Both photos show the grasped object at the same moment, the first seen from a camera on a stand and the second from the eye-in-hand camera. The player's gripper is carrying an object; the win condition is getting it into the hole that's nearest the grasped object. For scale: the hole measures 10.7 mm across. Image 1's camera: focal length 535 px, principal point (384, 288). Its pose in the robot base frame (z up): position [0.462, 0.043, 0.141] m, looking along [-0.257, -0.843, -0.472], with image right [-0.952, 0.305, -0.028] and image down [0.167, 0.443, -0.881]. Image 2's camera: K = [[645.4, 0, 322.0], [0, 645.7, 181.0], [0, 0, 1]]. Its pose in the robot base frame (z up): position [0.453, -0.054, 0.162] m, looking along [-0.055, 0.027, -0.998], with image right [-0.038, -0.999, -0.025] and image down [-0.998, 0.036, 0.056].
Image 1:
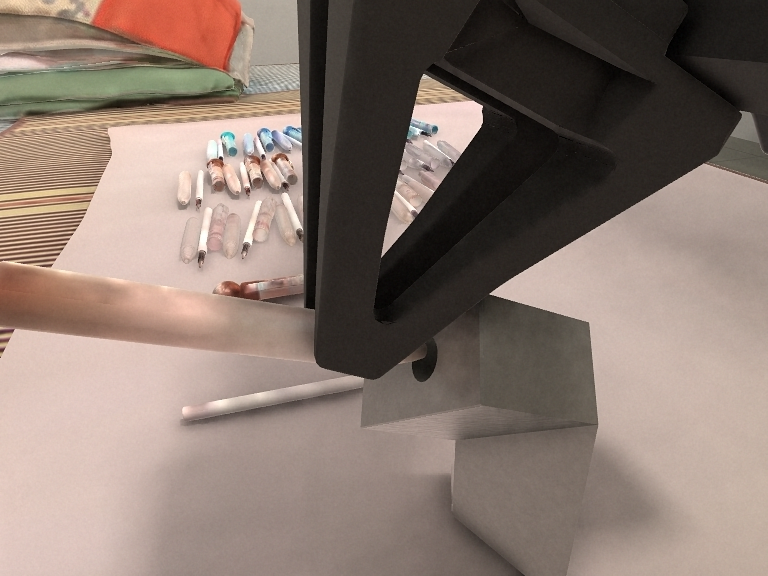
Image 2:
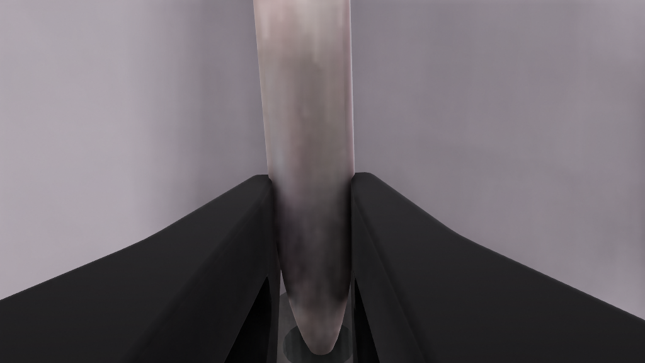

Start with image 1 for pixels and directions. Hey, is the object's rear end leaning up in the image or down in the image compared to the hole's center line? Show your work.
Leading end at (423, 350)
50 mm back along its center line: (195, 320)
If it were straight, that would be at (199, 303)
The difference has a component of 16.9 px down in the image
At about 5.33 px/mm, that's 16.9 / 5.33 = 3.2 mm
Its rear end leans asin(3.2 / 50) = 4° that way, so its leading end points up in the image
So: Down

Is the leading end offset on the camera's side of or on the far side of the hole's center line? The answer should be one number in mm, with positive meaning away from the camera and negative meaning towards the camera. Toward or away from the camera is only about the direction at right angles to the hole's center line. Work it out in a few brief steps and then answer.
Image 1: leading end at (423, 350), hole at (424, 358)
Image 2: leading end at (321, 347), hole at (319, 343)
Let g be the gap along the axis, d the offset away from image 1's camera, and s the offset downward in image 1
s ≈ -1.7 mm
In image 1 it looks 0.5 mm out along the axis: 0.85 g + 0.52 d = 0.5
In image 2 it looks 0.3 mm across the axis (right is positive): 0.91 d - 0.41 s = 0.3
Solving: g = 0.9 mm, d = -0.4 mm
So: -0.4

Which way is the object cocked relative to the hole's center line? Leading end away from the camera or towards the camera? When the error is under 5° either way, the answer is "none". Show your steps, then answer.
If it were straight, the object would be seen about 59° from end-on
It's seen about 61° from end-on
Its rear end leans 61 - 59 = 2° away from the camera, so its leading end points towards the camera
So: none
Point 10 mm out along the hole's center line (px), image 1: (386, 351)
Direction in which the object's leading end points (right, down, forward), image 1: [0.90, 0.16, 0.41]
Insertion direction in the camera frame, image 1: [0.87, 0.23, 0.43]
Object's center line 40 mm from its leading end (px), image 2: (306, 77)
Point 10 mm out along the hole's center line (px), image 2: (315, 289)
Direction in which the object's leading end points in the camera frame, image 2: [0.04, 0.91, 0.41]
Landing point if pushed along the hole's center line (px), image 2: (321, 352)
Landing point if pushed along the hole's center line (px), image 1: (426, 351)

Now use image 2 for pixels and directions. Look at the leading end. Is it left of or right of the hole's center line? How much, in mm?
Right, 0.3 mm

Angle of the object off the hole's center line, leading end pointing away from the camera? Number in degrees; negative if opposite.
-4

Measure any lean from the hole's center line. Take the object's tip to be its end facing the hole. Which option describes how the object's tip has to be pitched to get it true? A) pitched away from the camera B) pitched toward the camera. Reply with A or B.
A
